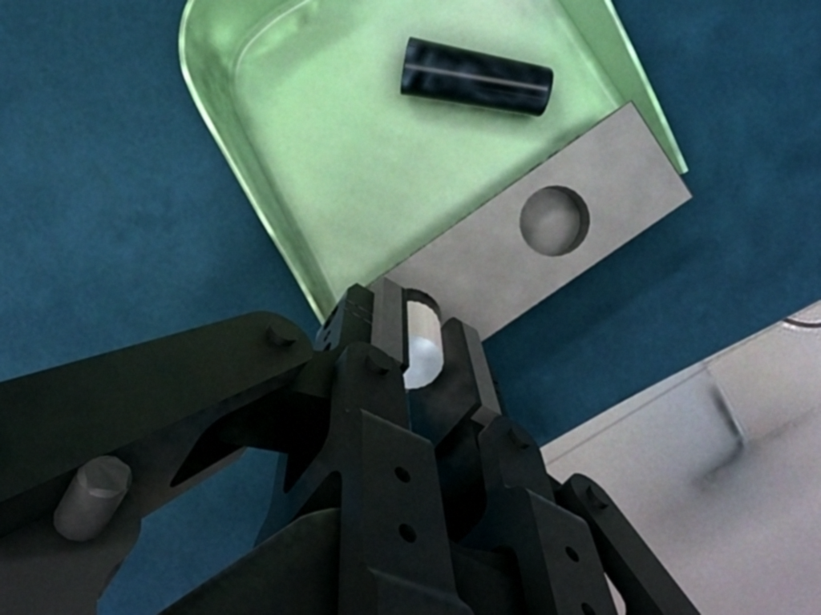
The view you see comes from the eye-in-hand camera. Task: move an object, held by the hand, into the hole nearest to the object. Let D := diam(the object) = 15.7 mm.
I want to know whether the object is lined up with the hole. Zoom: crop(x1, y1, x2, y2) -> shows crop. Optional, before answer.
crop(350, 260, 480, 390)
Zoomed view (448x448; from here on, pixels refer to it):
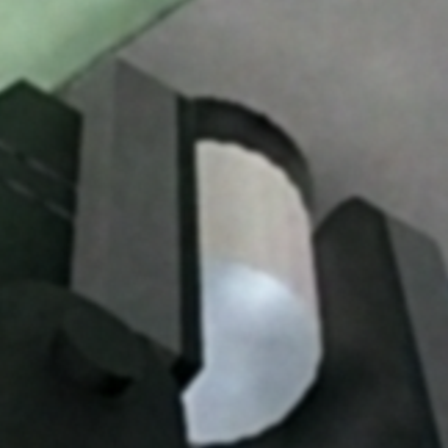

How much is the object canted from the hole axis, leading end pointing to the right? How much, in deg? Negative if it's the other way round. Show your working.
Leading end at (203, 231)
10 mm back along its center line: (204, 304)
If it were straight, that would be at (202, 252)
The difference has a component of 1.9 px to the right
At about 14.17 px/mm, that's 1.9 / 14.17 = 0.1 mm
Its tail end leans asin(0.1 / 10) = 1° that way, so its leading end points to the left
Answer: -1

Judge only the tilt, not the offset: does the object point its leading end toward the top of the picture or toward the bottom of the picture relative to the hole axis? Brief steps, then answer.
Leading end at (203, 231)
10 mm back along its center line: (204, 304)
If it were straight, that would be at (202, 252)
The difference has a component of 54.4 px toward the bottom of the picture
At about 13.99 px/mm, that's 54.4 / 13.99 = 3.9 mm
Its tail end leans asin(3.9 / 10) = 23° that way, so its leading end points toward the top of the picture
Answer: Up

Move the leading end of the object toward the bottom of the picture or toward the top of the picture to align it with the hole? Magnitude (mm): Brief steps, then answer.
Leading end at (203, 231), hole at (201, 216)
Gap along the axis ≈ 12.3 mm
Pushed straight in, it lands at (203, 209)
Its miss has a component of 6.9 px toward the top of the picture
Scale that way ≈ 12.18 px/mm
Offset = 6.9 / 12.18 = 0.6 mm
Answer: 0.6 mm down

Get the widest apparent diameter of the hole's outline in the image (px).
240

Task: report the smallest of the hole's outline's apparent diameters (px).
235

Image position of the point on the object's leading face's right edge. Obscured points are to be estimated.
(308, 230)

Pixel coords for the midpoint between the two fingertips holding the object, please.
(197, 288)

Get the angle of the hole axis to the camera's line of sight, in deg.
8
